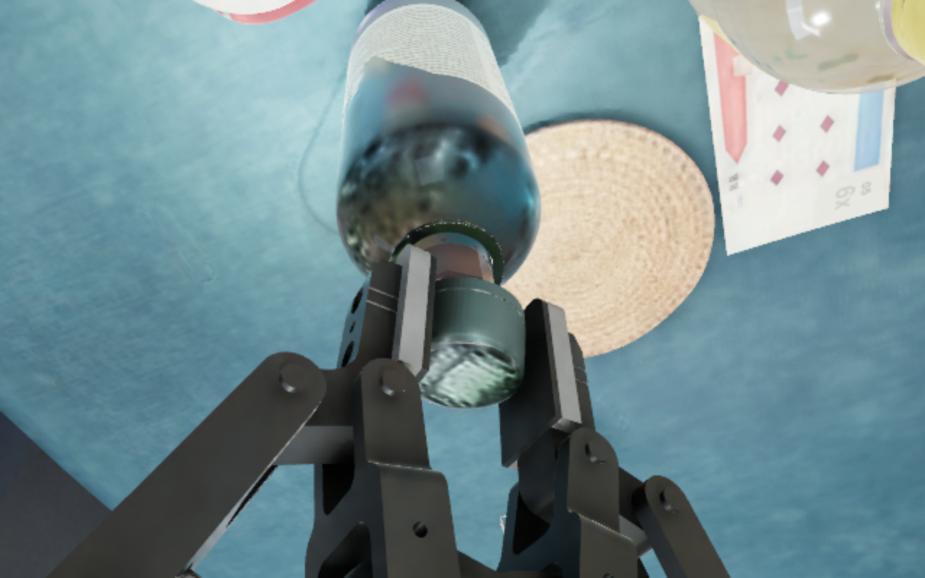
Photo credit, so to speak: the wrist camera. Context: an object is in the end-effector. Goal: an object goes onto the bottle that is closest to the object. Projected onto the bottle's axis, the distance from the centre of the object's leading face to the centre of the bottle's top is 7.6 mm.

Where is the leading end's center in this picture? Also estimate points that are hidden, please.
(465, 316)
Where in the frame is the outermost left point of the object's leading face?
(406, 316)
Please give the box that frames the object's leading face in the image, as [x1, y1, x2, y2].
[406, 276, 524, 351]
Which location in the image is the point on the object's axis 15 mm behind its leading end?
(461, 366)
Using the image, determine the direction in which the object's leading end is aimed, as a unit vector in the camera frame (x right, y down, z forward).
[0.06, -0.75, 0.66]
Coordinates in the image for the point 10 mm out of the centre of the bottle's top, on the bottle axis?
(454, 333)
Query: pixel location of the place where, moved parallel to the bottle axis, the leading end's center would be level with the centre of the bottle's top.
(462, 297)
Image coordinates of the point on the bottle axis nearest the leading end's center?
(453, 327)
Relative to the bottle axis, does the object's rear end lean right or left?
left
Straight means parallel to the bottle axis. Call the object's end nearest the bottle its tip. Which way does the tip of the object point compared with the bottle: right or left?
Right
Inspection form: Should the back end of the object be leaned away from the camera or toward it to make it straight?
The back end should be leaned 12° toward the camera.
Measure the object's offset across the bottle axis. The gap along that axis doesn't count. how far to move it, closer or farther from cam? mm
farther, 3.1 mm
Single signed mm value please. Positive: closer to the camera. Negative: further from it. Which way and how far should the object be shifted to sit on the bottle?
-3.1
